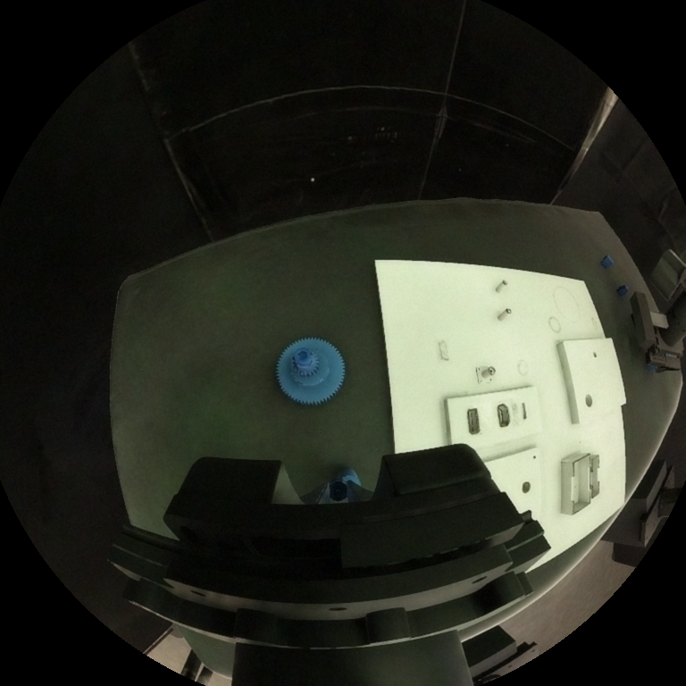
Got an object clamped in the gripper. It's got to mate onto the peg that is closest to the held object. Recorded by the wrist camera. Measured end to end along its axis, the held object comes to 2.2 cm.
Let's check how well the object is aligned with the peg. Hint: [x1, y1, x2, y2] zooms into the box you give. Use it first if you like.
[280, 430, 380, 530]
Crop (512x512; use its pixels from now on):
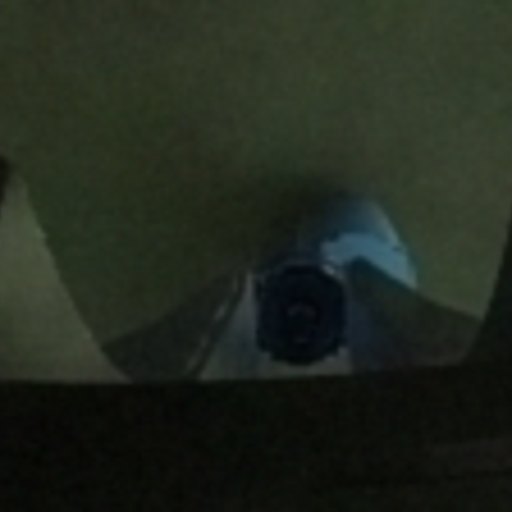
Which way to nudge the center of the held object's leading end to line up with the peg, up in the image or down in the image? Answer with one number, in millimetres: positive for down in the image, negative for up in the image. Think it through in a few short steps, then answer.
Leading end at (300, 299), peg at (357, 288)
Gap along the axis ≈ 4.7 mm
Pushed straight on, it lands at (300, 292)
Its miss has a component of 3.4 px down in the image
Scale that way ≈ 6.93 px/mm
Offset = 3.4 / 6.93 = 0.5 mm
Answer: -0.5
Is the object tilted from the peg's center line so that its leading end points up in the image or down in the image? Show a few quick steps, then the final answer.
Leading end at (300, 299)
20 mm back along its center line: (301, 323)
If it were straight, that would be at (301, 331)
The difference has a component of 7.6 px up in the image
At about 7.94 px/mm, that's 7.6 / 7.94 = 1.0 mm
Its back end leans asin(1.0 / 20) = 3° that way, so its leading end points down in the image
Answer: down
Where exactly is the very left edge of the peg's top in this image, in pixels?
(297, 288)
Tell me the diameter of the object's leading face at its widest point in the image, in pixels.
110 px
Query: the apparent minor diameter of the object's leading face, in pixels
102 px
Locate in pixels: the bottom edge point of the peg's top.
(357, 343)
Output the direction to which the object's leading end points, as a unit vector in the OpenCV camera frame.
[-0.02, 0.41, 0.91]
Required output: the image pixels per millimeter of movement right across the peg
7.4
